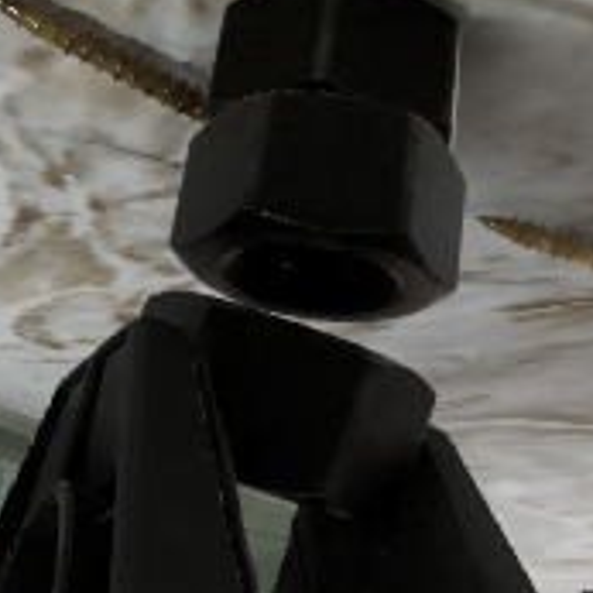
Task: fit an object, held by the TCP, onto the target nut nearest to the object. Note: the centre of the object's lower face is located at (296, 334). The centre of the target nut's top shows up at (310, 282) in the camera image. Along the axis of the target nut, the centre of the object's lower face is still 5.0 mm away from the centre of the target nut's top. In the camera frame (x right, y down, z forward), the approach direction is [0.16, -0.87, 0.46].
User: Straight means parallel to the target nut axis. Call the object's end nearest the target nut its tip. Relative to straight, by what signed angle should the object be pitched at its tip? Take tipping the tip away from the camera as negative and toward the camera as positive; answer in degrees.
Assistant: -12°

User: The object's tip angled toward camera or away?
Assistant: toward

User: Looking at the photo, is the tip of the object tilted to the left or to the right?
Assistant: To the right.

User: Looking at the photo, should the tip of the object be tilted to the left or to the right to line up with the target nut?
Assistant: To the left.

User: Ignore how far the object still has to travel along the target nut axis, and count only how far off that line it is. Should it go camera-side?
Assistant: No.

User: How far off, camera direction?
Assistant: 1.6 mm too close to the camera.
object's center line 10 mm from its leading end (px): (253, 455)
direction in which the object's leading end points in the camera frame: [0.34, -0.91, 0.25]
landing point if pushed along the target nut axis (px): (305, 274)
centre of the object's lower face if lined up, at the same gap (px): (302, 340)
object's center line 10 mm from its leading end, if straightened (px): (276, 458)
